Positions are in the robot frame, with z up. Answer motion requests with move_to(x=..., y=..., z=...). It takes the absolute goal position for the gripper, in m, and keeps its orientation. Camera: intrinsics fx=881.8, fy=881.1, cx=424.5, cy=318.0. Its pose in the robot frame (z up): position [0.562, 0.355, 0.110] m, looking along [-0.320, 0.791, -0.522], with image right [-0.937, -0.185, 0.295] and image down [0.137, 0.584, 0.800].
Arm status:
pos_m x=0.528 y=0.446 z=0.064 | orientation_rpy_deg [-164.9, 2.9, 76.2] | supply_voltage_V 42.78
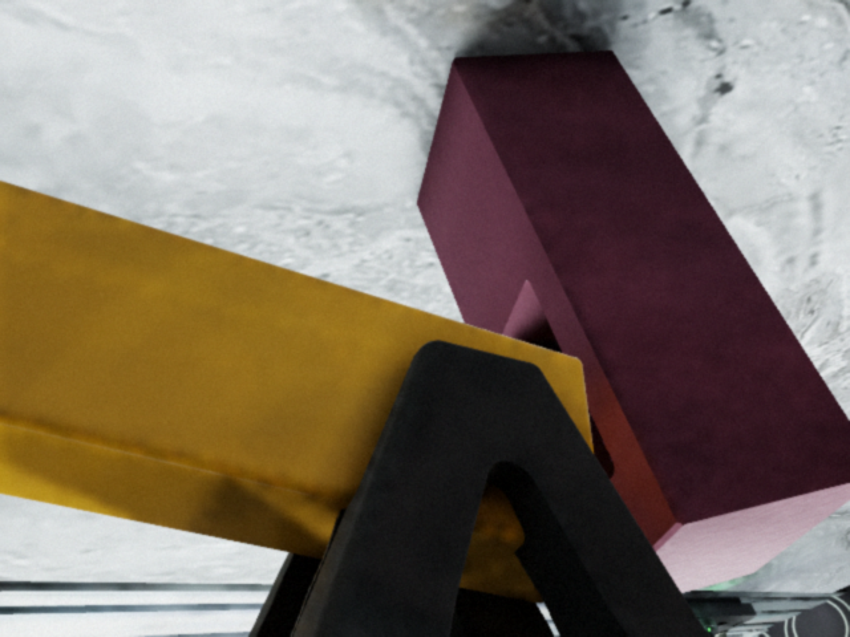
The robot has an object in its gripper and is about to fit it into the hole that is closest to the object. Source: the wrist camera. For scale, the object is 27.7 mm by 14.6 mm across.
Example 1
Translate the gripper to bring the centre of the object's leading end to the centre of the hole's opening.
move_to(x=0.519, y=0.458, z=0.048)
